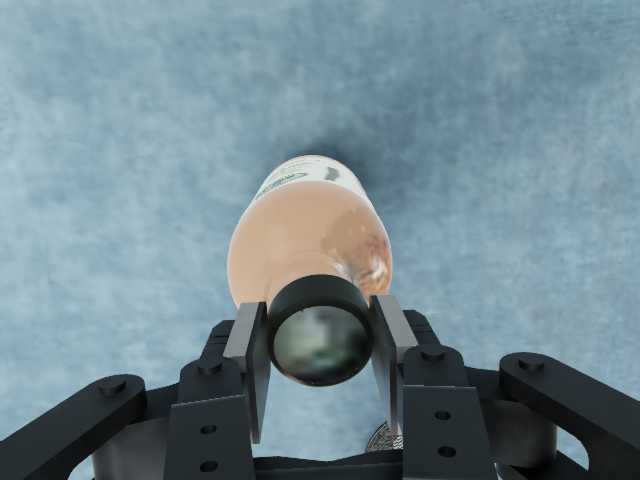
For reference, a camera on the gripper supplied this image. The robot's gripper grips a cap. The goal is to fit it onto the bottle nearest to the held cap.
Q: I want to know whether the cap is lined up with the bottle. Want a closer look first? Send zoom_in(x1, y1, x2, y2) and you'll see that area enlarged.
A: zoom_in(220, 260, 390, 430)
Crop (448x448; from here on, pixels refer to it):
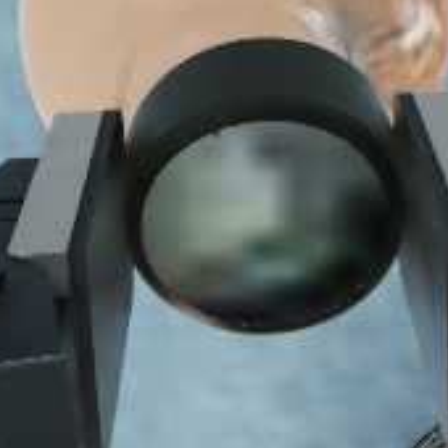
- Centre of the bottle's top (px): [234, 130]
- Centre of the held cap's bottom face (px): [261, 150]
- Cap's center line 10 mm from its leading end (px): [262, 201]
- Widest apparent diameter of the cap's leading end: 267 px
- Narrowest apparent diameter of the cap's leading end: 226 px
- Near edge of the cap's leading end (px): [263, 30]
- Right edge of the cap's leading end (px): [395, 150]
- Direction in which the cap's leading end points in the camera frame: [-0.01, -0.42, 0.91]
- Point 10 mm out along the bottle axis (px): [233, 162]
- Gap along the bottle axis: 8.0 mm
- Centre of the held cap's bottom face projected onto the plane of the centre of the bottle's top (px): [260, 125]
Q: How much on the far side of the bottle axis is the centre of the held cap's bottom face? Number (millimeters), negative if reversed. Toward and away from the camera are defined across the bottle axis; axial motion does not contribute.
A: -0.7
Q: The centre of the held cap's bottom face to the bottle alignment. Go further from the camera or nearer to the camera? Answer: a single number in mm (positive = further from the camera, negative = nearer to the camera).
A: 0.7
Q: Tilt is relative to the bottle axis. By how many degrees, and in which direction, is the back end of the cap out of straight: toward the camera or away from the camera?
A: 12°, away from the camera
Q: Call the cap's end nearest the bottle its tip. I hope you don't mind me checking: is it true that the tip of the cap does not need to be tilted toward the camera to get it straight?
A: Yes
